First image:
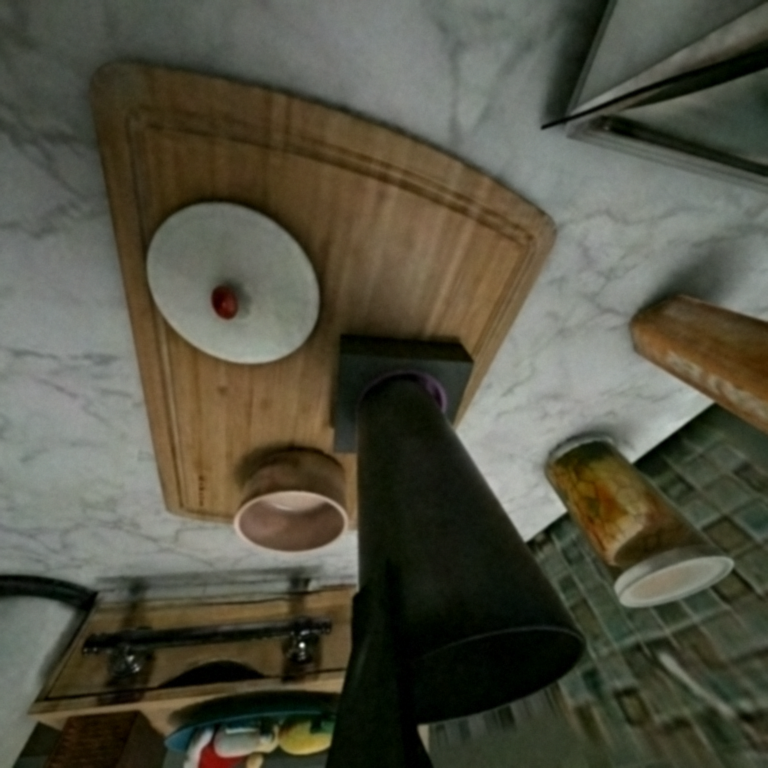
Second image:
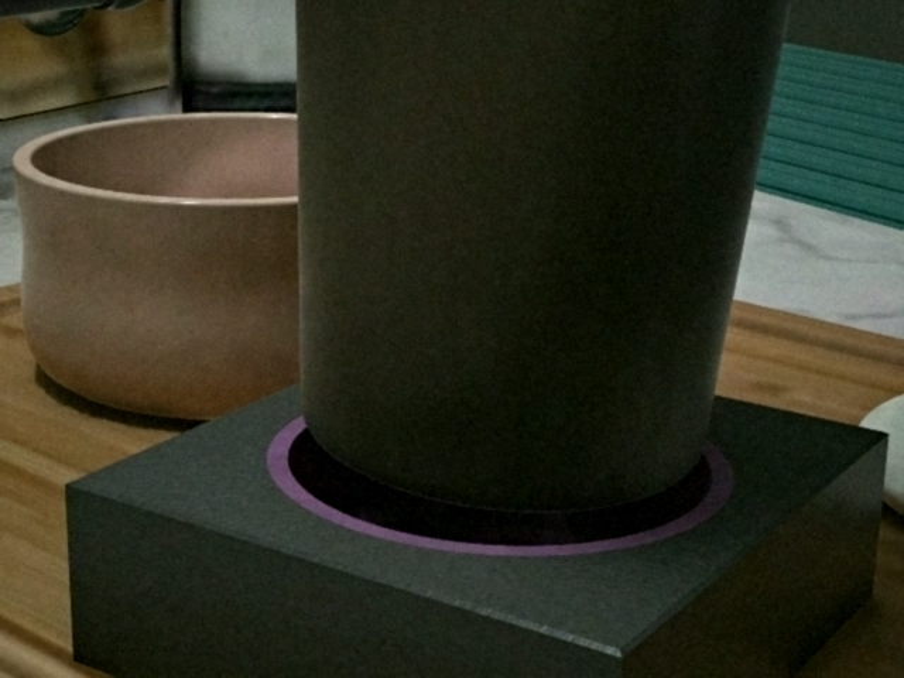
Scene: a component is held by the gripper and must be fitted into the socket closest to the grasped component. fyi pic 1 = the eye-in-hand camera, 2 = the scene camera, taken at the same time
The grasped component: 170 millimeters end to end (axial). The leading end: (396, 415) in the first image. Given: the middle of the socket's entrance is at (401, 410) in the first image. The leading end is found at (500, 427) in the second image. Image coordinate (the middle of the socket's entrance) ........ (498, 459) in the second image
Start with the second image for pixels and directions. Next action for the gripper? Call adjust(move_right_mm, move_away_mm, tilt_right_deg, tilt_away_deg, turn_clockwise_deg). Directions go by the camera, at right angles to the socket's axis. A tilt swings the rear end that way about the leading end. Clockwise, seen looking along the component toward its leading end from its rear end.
adjust(-0.2, -5.1, -3, 3, 0)
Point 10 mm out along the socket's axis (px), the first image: (403, 418)
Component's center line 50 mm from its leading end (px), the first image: (408, 457)
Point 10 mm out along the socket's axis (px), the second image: (500, 406)
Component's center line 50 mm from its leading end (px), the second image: (523, 157)
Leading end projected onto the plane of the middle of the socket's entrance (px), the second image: (500, 448)
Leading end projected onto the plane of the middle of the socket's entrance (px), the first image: (395, 412)
